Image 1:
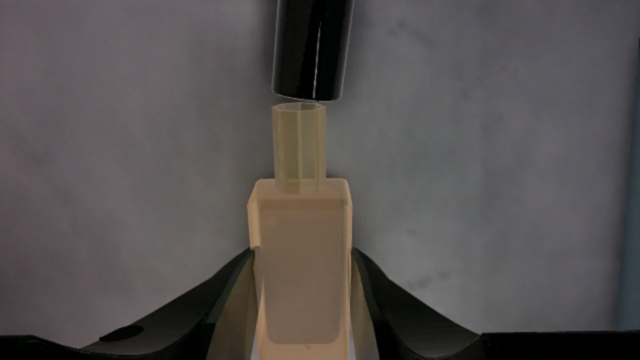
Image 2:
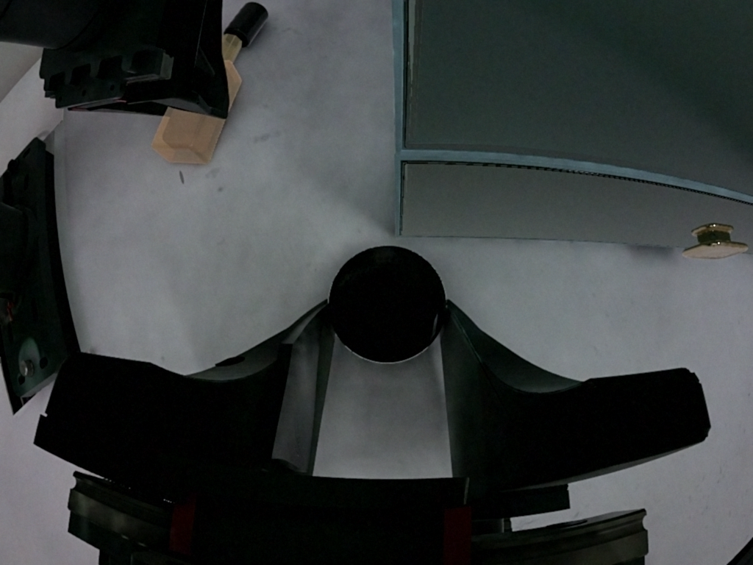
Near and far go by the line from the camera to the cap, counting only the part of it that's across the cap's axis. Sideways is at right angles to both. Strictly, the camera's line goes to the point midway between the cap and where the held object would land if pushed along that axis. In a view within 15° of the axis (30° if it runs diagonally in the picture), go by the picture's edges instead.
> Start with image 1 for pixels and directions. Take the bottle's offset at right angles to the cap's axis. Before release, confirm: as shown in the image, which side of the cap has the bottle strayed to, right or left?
Left

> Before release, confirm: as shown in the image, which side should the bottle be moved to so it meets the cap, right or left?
Right

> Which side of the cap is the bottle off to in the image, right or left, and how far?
Left, 2.0 mm

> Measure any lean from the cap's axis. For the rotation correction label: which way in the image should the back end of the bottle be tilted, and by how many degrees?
Left, 7°

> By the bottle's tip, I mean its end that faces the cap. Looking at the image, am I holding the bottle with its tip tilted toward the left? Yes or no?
Yes

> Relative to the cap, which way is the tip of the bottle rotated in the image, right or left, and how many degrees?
Left, 7 degrees
